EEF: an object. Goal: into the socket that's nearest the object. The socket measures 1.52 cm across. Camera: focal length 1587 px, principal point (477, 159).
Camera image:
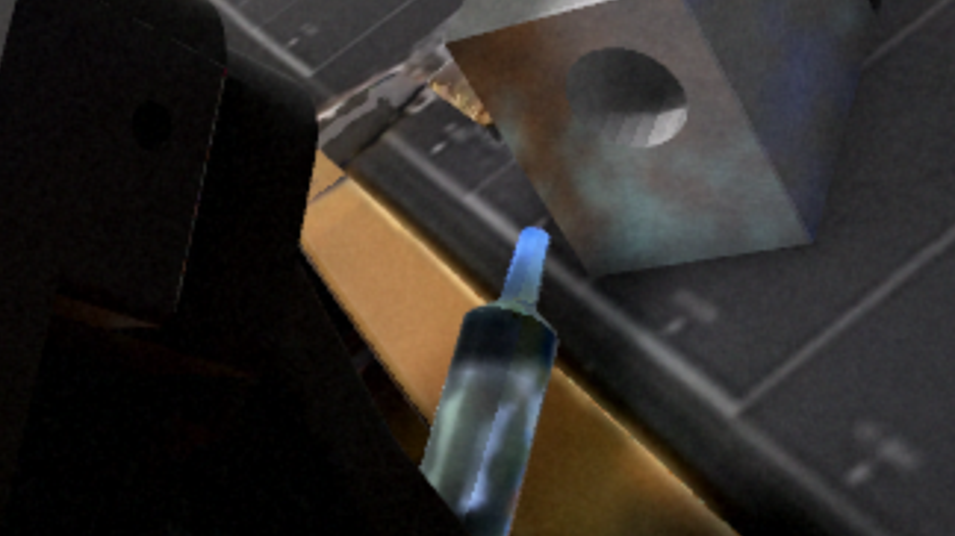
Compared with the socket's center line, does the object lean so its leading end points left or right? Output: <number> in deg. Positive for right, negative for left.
-8

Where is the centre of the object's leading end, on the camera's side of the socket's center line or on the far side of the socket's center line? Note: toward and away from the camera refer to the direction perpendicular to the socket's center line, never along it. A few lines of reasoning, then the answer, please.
Leading end at (537, 232), socket at (625, 98)
Gap along the axis ≈ 17.8 mm
Pushed straight in, it lands at (580, 135)
Its miss has a component of 52.3 px away from the camera
Scale that way ≈ 5.9 px/mm
Offset = 52.3 / 5.9 = 8.9 mm
Answer: Far side

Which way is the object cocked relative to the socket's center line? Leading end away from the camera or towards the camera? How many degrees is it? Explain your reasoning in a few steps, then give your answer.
If it were straight, the object would be seen about 48° from end-on
It's seen about 68° from end-on
Its rear end leans 68 - 48 = 20° away from the camera, so its leading end points towards the camera
Answer: Towards, 20°

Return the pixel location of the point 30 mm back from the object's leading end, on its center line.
(471, 476)

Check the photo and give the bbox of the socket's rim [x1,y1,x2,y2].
[565, 47, 687, 146]

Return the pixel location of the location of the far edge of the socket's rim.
(606, 139)

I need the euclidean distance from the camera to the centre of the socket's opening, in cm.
19.3 cm

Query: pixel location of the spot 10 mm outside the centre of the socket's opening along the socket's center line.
(602, 151)

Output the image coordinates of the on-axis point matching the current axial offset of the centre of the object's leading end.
(583, 195)
